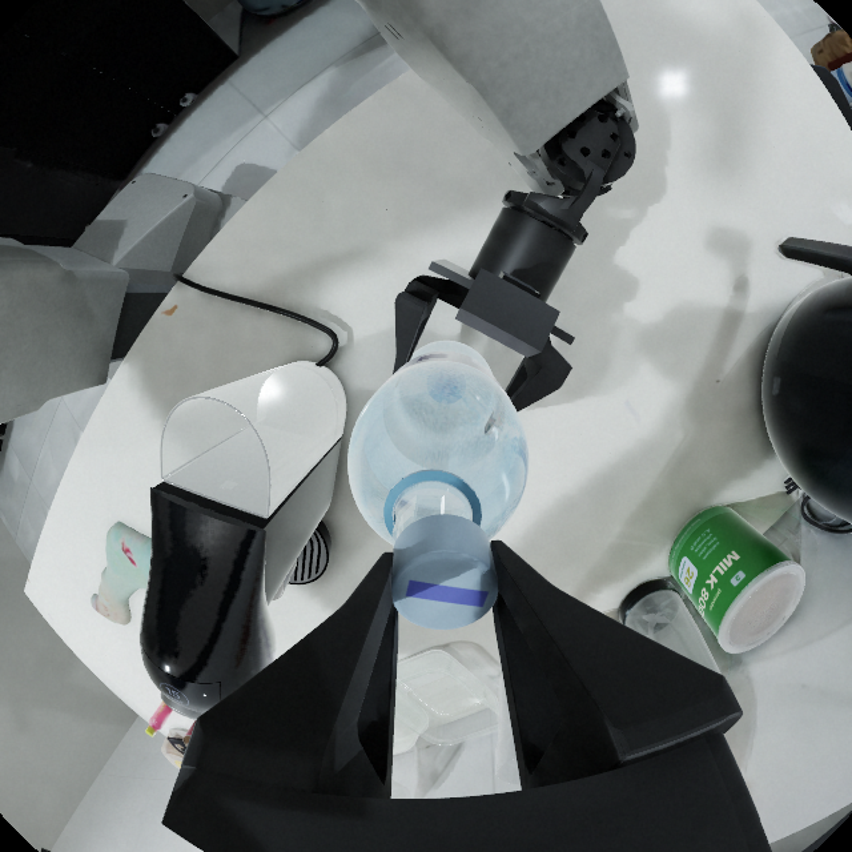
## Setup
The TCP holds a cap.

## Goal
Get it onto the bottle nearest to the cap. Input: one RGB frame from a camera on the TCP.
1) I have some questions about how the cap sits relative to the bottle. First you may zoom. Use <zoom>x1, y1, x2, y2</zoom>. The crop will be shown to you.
<zoom>360, 430, 560, 630</zoom>
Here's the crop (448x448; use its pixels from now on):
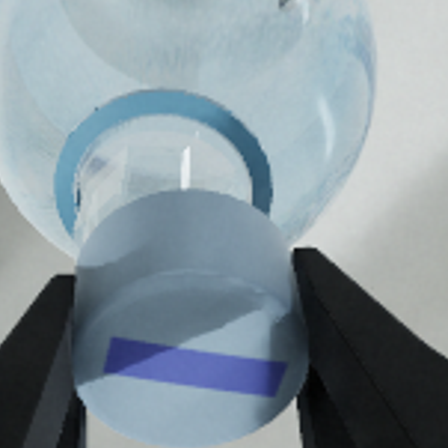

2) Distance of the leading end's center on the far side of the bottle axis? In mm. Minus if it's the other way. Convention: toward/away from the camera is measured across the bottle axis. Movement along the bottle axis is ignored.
+1.5

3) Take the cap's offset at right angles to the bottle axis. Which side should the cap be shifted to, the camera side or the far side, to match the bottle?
The camera side, 1.5 mm.

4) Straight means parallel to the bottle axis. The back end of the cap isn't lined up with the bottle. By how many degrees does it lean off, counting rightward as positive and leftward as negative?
+4°
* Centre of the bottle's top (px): x=154, y=262
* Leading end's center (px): x=184, y=283
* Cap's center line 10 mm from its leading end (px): x=188, y=331
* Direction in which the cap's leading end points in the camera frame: [-0.01, -0.30, 0.95]
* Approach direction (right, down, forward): [0.07, -0.27, 0.96]
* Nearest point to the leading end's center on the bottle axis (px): x=153, y=271
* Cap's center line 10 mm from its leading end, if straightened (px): x=182, y=329
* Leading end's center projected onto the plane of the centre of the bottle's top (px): x=185, y=274
